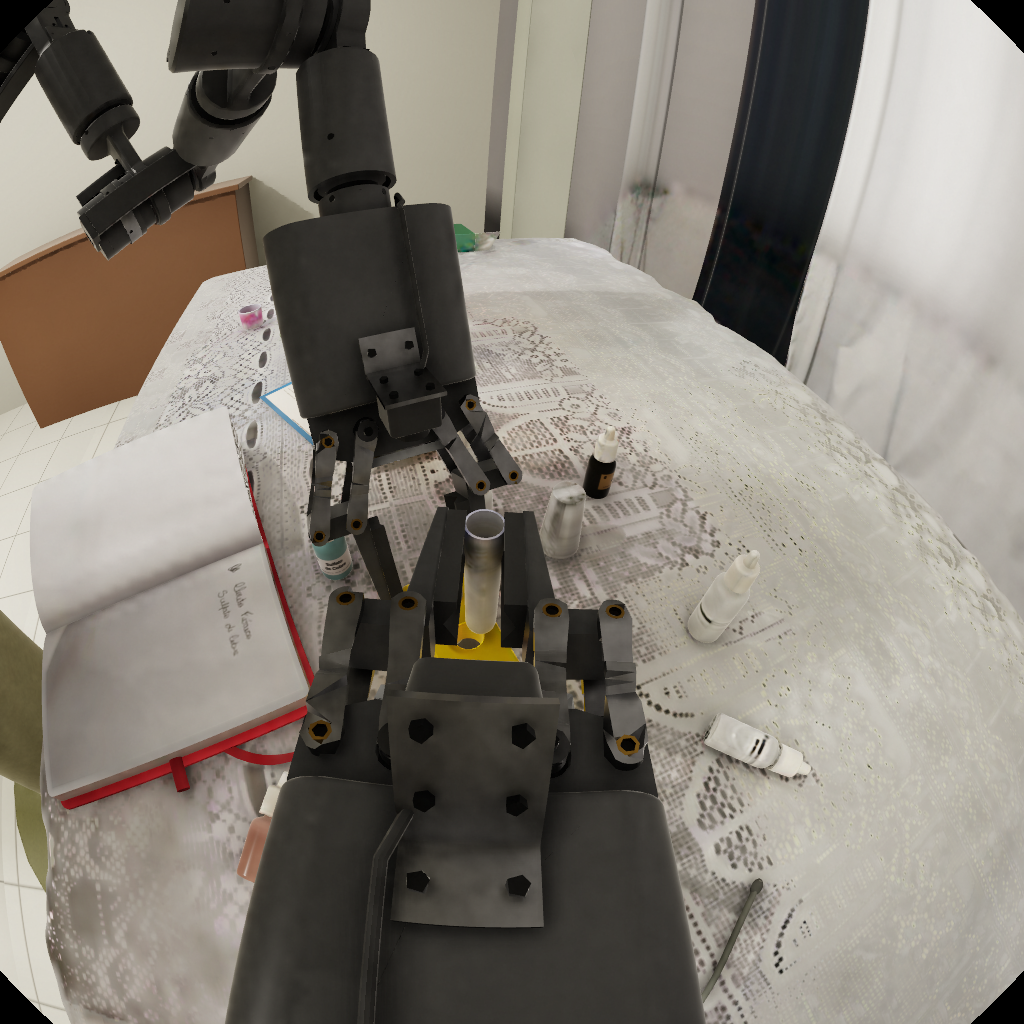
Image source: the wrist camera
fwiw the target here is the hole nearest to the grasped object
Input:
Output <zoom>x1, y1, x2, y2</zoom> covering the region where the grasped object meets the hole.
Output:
<zoom>410, 540, 550, 680</zoom>
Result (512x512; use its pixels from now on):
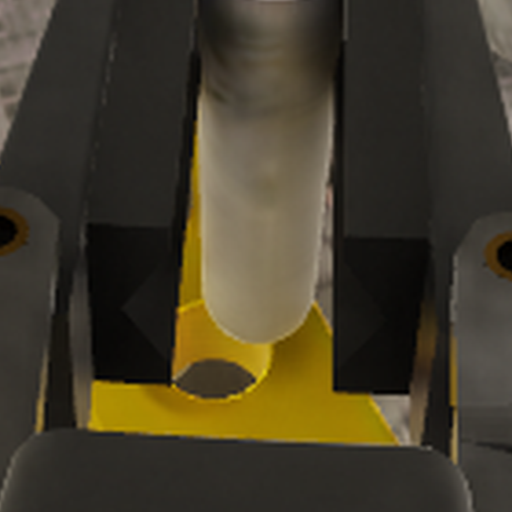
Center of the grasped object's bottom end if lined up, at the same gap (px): [213, 328]
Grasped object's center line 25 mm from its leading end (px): [261, 210]
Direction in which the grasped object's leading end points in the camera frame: [-0.08, 0.71, 0.70]
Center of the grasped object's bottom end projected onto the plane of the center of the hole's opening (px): [256, 331]
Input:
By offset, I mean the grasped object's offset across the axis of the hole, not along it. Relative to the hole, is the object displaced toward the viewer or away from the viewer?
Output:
Away from the viewer
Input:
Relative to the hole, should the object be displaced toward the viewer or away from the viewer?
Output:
Toward the viewer
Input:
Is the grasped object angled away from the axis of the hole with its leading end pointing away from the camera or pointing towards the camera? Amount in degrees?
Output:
1.4° towards
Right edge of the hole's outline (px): [269, 350]
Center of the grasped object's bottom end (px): [257, 309]
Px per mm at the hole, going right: 6.9
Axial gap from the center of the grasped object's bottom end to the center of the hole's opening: 6.3 mm
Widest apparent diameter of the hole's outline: 111 px
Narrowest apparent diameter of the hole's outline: 95 px
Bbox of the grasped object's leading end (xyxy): [211, 271, 303, 349]
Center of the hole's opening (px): [213, 349]
